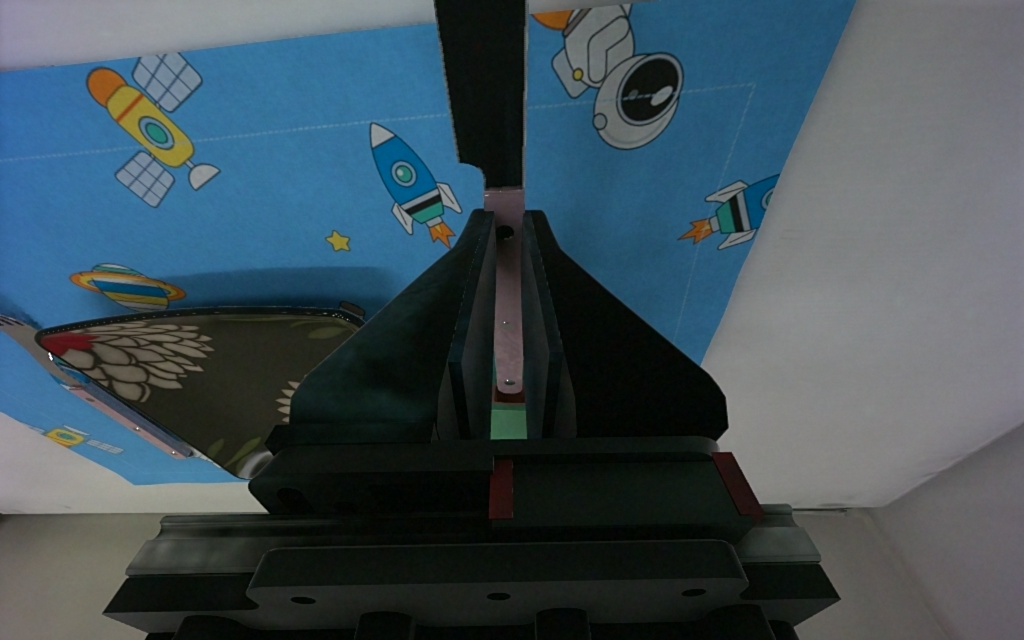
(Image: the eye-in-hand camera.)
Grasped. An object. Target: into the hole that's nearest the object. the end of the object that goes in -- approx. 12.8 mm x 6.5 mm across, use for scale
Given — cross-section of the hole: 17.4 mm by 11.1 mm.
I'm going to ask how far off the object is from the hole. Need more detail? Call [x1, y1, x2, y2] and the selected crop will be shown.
[460, 330, 570, 440]
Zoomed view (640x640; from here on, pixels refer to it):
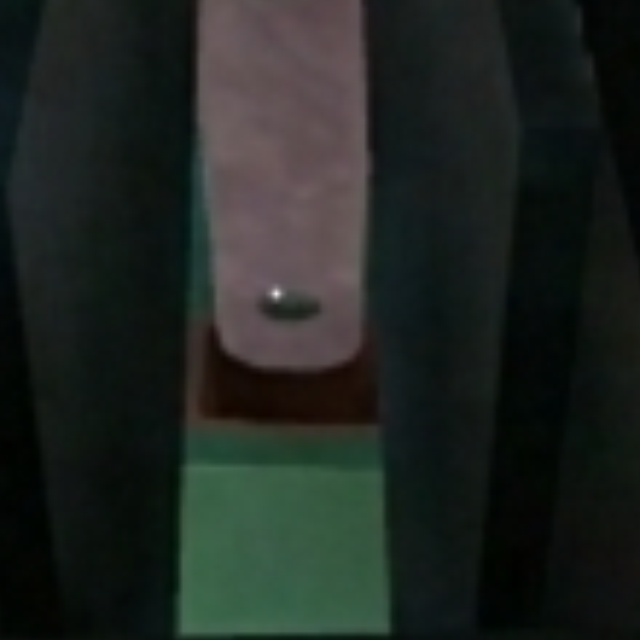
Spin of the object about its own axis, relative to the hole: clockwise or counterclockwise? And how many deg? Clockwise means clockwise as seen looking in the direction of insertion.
Counterclockwise, 1°
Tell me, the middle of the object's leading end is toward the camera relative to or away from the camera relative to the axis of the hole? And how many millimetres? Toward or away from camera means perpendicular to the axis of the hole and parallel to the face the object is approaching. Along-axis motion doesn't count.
Away, 1.6 mm
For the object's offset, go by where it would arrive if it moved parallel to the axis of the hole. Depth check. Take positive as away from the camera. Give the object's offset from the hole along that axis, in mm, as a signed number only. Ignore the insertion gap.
+1.6
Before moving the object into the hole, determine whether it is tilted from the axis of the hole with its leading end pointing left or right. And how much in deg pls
0°
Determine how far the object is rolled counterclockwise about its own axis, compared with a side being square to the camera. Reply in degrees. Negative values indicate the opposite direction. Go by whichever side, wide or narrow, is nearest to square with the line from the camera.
-4
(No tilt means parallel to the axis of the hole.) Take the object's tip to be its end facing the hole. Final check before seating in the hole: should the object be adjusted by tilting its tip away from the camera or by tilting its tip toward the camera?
It should be adjusted by tilting its tip 8° toward the camera.
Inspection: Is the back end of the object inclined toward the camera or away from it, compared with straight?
The back end is inclined 8° toward the camera.
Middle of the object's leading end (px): [292, 340]
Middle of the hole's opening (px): [297, 372]
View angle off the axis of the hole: 35°
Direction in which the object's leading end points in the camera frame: [0.01, 0.63, 0.78]
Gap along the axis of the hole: 2.7 mm
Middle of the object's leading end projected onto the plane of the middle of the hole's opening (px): [293, 358]
